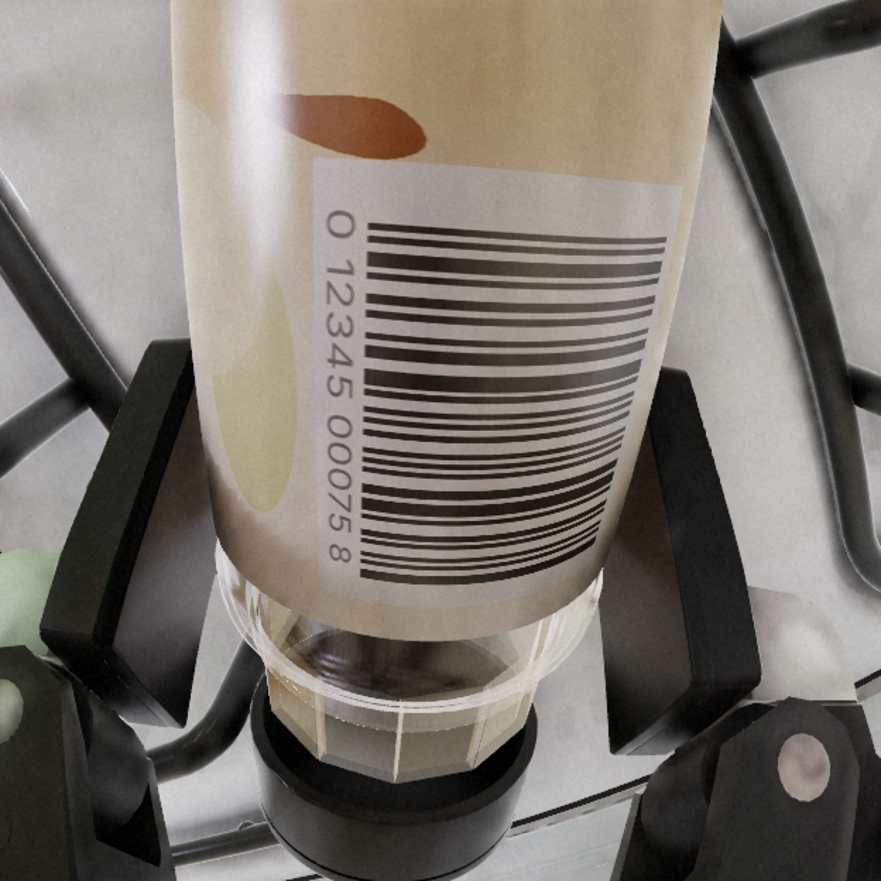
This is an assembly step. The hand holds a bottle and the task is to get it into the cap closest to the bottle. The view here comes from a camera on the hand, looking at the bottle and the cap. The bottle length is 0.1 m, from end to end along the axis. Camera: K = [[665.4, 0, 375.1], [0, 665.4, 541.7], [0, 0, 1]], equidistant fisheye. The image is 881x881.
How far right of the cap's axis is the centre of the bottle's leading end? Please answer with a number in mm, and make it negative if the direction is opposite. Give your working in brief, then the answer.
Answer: Leading end at [400, 665], cap at [395, 706]
Gap along the axis ≈ 10.0 mm
Pushed straight in, it lands at [396, 715]
Its miss has a component of 1.3 px right
Scale that way ≈ 6.67 px/mm
Offset = 1.3 / 6.67 = 0.2 mm
=> 0.2
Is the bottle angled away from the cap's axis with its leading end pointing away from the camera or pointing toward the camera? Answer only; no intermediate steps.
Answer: Away
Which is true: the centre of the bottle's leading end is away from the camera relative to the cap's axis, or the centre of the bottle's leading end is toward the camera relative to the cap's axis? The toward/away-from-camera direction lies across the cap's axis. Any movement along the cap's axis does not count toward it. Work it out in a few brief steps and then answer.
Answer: Leading end at [400, 665], cap at [395, 706]
Gap along the axis ≈ 10.0 mm
Pushed straight in, it lands at [396, 715]
Its miss has a component of 8.8 px toward the camera
Scale that way ≈ 4.64 px/mm
Offset = 8.8 / 4.64 = 1.9 mm
=> Toward
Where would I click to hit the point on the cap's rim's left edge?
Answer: [265, 693]
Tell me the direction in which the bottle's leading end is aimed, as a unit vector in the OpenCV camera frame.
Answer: [-0.03, 0.78, 0.63]
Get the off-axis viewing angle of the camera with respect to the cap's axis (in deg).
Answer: 46 degrees
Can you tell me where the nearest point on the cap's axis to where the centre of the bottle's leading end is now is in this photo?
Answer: [400, 656]
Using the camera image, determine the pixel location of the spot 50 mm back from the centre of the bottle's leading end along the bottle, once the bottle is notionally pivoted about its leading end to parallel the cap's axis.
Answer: [430, 295]
